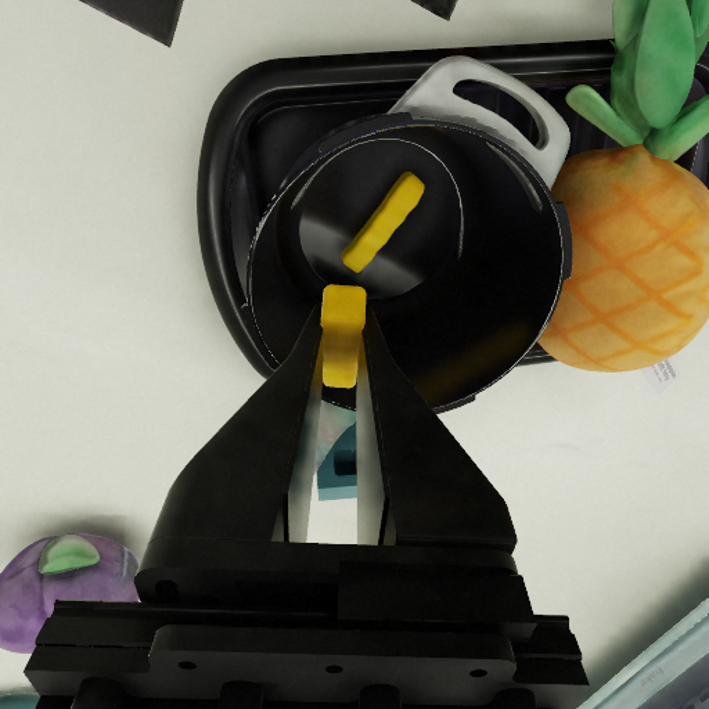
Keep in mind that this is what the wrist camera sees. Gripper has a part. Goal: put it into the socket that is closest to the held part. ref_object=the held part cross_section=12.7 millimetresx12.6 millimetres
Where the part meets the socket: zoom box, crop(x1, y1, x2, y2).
crop(230, 310, 470, 550)
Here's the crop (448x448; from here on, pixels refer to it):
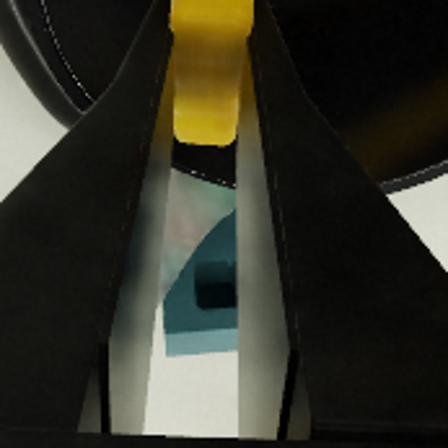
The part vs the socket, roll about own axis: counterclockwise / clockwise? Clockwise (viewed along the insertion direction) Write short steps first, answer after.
Across its leading end, its midline runs from [177, 117] to [231, 121]
Matched to the socket, that would run from [177, 121] to [231, 117]
So it's rolled about 8° clockwise
=> clockwise
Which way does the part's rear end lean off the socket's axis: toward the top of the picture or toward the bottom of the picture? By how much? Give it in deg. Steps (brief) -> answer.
Leading end at [204, 119]
30 mm back along its center line: [208, 54]
If it were straight, that would be at [209, 46]
The difference has a component of 7.6 px toward the bottom of the picture
At about 5.35 px/mm, that's 7.6 / 5.35 = 1.4 mm
Its rear end leans asin(1.4 / 30) = 3° that way, so its leading end points toward the top of the picture
=> 3° down
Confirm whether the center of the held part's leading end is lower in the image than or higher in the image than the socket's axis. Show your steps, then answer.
Leading end at [204, 119], socket at [218, 284]
Gap along the axis ≈ 100.2 mm
Pushed straight in, it lands at [195, 257]
Its miss has a component of 26.3 px toward the top of the picture
Scale that way ≈ 3.4 px/mm
Offset = 26.3 / 3.4 = 7.7 mm
=> higher
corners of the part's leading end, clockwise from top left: [180, 91], [233, 94], [230, 148], [175, 145]
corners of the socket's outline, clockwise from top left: [192, 263], [239, 259], [244, 306], [196, 310]
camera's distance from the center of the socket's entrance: 27.2 cm
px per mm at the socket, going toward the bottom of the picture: 3.4
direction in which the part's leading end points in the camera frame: [-0.05, 0.40, 0.92]
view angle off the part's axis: 21°
